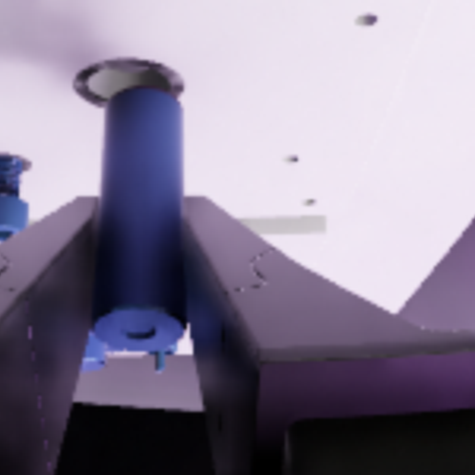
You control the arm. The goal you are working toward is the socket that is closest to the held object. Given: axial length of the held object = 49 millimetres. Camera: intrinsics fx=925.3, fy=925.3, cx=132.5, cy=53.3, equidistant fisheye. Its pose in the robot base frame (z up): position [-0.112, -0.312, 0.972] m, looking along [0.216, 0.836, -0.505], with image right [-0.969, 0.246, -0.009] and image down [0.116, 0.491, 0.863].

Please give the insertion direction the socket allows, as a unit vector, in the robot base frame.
[0.00, 0.00, -1.00]
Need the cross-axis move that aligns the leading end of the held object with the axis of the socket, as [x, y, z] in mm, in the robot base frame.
[3.1, -0.4, 0.0]
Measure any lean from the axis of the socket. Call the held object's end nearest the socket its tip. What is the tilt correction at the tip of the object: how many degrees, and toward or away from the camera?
16° toward the camera
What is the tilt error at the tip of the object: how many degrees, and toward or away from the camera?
16° away from the camera
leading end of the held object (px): (143,111)
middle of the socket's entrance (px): (128,86)
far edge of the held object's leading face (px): (143,137)
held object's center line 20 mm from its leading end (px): (142,191)
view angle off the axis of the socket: 62°
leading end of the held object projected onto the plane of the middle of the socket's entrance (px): (144,85)
